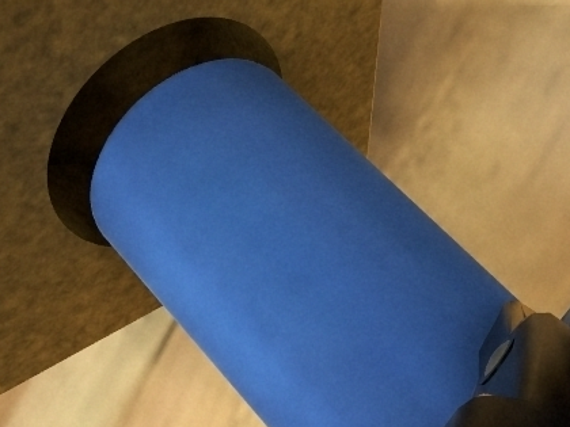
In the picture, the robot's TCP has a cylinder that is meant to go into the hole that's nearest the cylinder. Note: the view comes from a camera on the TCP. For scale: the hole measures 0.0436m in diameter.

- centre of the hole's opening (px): (173, 139)
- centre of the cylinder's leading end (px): (193, 158)
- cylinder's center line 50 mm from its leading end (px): (389, 362)
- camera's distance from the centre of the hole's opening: 17.1 cm
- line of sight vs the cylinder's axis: 52°
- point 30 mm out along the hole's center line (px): (287, 254)
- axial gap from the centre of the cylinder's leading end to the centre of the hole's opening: 2.4 mm
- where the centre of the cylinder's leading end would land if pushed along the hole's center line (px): (185, 149)
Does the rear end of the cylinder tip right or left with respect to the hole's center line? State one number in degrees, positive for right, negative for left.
-1
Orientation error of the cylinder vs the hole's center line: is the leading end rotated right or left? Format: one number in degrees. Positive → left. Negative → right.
-1
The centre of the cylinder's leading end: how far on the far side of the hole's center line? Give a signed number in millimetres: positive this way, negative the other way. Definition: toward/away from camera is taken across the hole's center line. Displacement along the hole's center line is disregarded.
3.8
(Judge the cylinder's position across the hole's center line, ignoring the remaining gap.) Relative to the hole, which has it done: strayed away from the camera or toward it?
away
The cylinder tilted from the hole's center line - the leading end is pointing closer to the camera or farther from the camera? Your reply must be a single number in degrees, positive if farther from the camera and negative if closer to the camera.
0
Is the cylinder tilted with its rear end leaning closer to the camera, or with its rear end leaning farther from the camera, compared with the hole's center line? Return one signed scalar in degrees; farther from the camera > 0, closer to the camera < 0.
0
